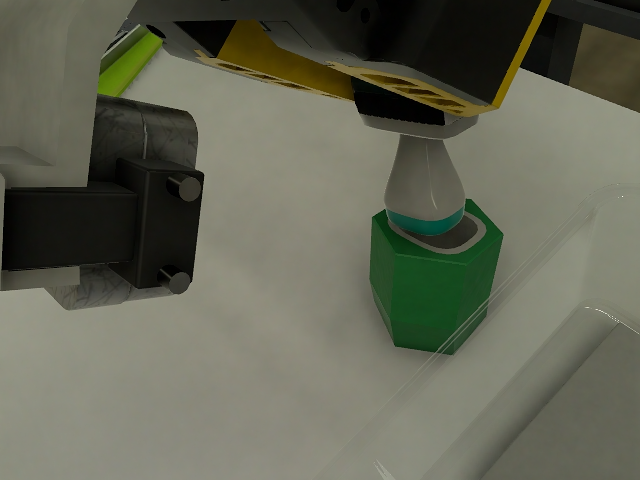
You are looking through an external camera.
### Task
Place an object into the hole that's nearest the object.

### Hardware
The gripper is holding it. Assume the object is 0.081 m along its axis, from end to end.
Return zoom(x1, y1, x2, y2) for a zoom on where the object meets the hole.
zoom(290, 70, 560, 340)
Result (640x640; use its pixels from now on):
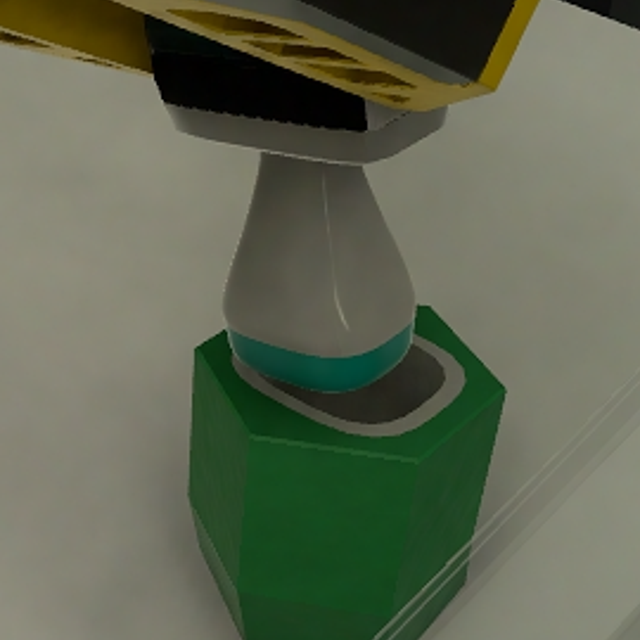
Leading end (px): (320, 364)
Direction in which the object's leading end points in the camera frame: [0.15, 0.85, 0.50]

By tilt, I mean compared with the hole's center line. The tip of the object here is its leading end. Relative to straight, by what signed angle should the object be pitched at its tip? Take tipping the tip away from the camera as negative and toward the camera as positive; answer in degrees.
-5°
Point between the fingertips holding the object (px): (306, 53)

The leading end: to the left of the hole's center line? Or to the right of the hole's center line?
Left
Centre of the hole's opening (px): (346, 365)
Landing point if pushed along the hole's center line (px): (319, 375)

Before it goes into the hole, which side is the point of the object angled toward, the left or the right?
It's angled toward the right.

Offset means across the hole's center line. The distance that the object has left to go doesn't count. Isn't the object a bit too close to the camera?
Yes

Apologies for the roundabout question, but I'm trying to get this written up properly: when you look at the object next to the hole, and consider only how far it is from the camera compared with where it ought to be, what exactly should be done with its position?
Move it farther from the camera
